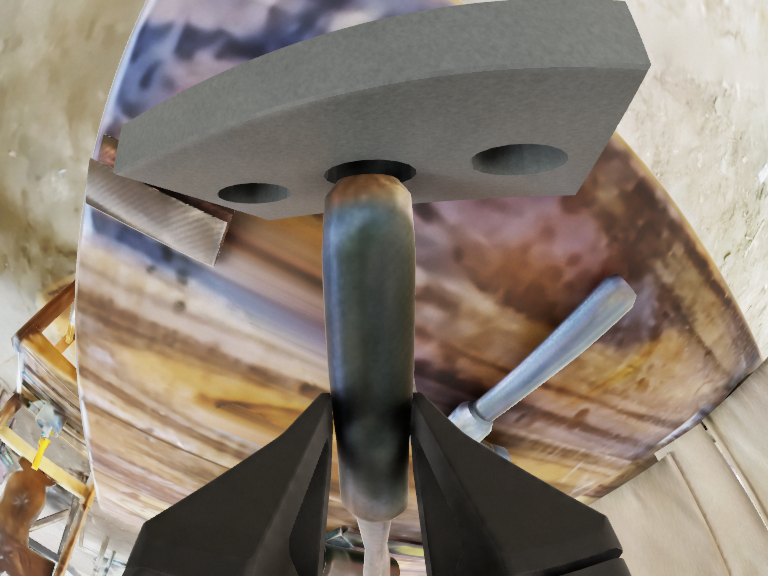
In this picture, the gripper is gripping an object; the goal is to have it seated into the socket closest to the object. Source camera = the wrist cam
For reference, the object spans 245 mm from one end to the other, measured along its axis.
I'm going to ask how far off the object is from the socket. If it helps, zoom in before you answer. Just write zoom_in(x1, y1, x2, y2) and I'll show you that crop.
zoom_in(150, 100, 600, 550)
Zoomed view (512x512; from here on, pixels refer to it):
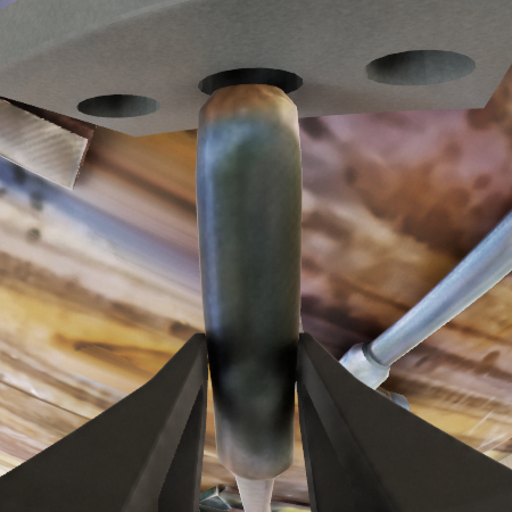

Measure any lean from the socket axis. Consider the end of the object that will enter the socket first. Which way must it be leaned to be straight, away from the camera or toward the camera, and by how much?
Away from the camera, 3°

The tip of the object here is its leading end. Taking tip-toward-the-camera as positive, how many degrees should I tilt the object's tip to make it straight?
-3 degrees

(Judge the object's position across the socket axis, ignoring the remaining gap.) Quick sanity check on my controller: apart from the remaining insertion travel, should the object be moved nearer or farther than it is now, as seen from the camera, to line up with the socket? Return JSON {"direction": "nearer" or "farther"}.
{"direction": "nearer"}

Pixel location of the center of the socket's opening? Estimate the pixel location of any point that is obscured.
(249,85)

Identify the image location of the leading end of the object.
(247,92)

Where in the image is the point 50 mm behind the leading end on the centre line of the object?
(250,278)

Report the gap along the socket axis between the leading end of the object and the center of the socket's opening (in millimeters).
1 mm

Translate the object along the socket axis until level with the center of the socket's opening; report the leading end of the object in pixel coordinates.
(247,89)

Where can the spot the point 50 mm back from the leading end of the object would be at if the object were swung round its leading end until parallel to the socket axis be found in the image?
(248,280)
